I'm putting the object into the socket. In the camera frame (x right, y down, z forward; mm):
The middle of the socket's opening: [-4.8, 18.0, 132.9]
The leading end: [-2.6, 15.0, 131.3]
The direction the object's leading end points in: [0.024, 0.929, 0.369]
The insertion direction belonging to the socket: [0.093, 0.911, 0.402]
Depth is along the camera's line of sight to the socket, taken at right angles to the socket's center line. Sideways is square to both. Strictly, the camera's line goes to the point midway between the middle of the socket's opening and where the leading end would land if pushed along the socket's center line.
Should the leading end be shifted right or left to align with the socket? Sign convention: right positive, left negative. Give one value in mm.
-2.5
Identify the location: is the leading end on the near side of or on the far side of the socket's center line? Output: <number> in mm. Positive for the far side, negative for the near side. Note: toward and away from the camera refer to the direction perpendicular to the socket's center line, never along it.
-0.5
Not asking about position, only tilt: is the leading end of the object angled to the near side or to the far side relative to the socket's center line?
Near side
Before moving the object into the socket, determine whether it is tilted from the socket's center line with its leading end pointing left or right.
Left
